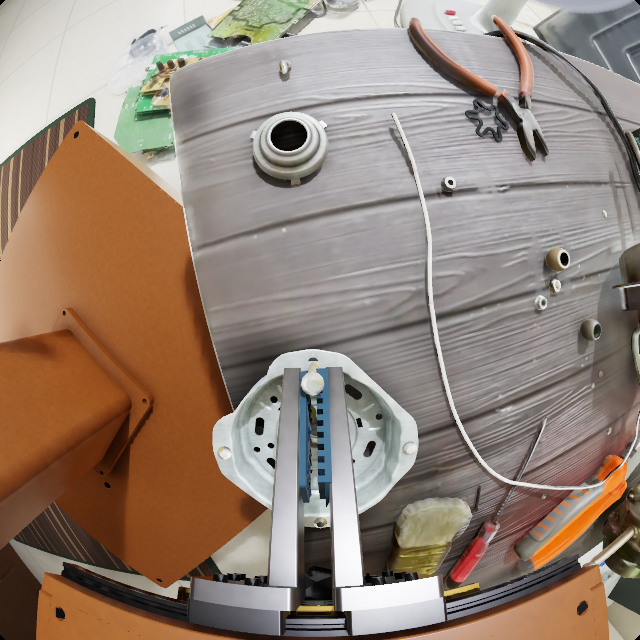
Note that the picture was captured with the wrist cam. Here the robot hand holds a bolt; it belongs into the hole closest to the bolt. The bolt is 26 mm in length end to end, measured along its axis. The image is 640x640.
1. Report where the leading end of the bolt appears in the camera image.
[314, 366]

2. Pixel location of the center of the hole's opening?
[313, 362]

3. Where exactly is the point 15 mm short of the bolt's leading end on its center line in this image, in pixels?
[313, 376]

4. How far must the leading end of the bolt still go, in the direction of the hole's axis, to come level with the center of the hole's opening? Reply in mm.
Unclear from nearly end-on: roughly 2 to 17 mm. A look from the side would settle it.

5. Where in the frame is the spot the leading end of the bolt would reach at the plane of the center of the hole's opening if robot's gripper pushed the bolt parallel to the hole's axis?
[314, 358]

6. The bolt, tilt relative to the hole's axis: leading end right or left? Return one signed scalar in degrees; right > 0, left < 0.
1

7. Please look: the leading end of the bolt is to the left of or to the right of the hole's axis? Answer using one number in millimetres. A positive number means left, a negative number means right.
-0.5

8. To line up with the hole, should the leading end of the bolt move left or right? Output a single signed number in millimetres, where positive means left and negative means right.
0.5

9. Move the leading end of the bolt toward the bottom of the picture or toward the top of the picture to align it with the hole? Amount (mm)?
1.6 mm down

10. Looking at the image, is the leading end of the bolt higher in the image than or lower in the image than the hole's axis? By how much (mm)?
1.6 mm higher
